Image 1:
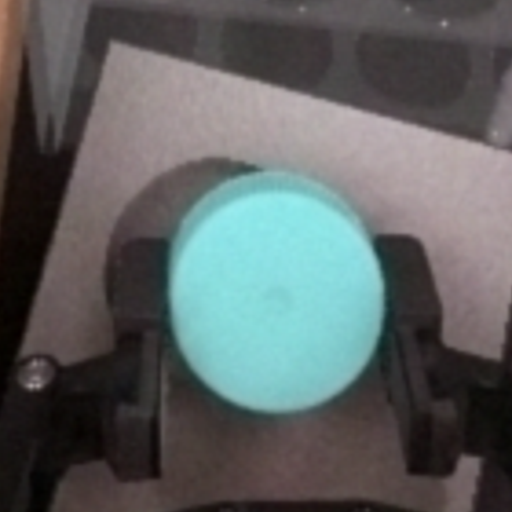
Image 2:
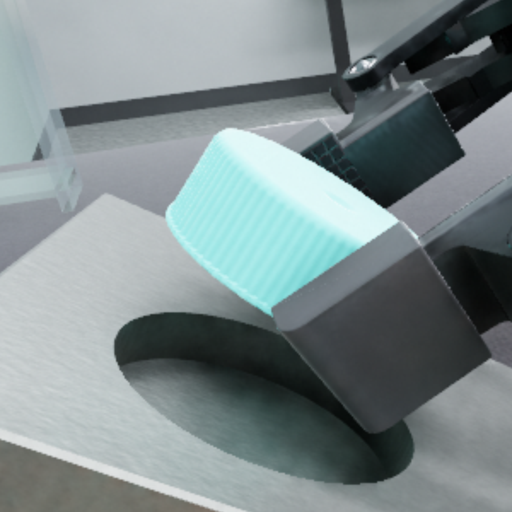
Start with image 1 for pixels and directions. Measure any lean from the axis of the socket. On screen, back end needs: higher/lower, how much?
Higher, 7°
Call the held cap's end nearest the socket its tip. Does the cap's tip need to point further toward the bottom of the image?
Yes
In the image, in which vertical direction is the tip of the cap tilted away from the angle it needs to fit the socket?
Up
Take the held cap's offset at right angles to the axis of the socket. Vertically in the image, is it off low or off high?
High
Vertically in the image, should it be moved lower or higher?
Lower
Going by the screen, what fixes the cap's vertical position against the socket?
Bring it lower
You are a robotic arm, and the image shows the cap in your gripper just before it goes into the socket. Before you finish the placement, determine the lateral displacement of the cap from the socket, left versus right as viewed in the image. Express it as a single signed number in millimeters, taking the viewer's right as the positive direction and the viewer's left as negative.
+9 mm
